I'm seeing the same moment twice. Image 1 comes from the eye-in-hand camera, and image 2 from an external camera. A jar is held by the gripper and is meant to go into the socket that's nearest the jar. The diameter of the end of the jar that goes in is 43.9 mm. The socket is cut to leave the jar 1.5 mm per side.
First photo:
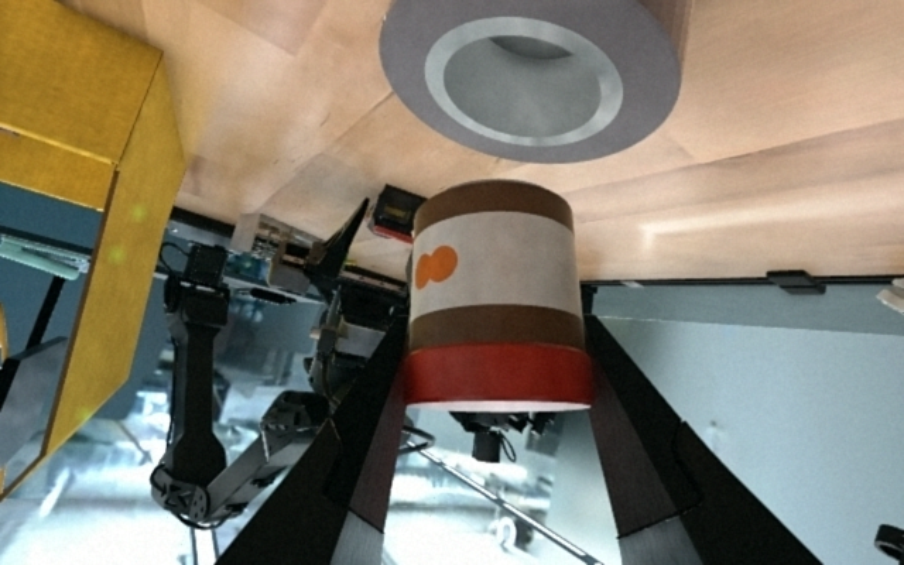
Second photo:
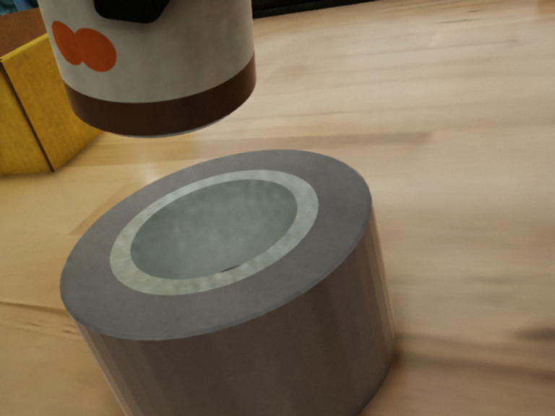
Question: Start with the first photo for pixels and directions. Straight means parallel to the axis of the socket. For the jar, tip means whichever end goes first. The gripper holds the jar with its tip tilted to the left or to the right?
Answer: The tip is tilted to the left.

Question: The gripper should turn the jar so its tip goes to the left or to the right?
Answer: So the tip goes to the right.

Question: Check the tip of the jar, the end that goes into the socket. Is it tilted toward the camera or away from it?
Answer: Away from it

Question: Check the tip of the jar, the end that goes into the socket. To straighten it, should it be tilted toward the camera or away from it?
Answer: Toward the camera

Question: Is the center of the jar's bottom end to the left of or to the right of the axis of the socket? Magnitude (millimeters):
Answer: right, 0.3 mm
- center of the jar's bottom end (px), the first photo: [492, 217]
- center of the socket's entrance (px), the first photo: [519, 94]
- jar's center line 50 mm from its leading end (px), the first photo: [496, 399]
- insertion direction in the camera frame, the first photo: [0.23, -0.96, 0.16]
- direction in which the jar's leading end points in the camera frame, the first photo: [0.01, -0.94, 0.33]
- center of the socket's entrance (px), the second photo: [213, 223]
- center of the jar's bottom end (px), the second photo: [165, 90]
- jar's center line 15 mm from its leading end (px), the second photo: [154, 30]
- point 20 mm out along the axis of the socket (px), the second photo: [190, 159]
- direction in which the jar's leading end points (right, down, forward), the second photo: [0.04, 0.75, 0.66]
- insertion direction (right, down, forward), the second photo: [0.24, 0.83, 0.50]
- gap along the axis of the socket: 39.3 mm
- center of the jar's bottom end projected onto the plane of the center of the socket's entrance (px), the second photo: [213, 224]
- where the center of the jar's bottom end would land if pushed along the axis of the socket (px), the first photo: [520, 95]

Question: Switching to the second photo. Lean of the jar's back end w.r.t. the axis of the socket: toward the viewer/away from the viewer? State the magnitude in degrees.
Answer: toward, 14°

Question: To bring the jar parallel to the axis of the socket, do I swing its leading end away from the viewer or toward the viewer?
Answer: toward
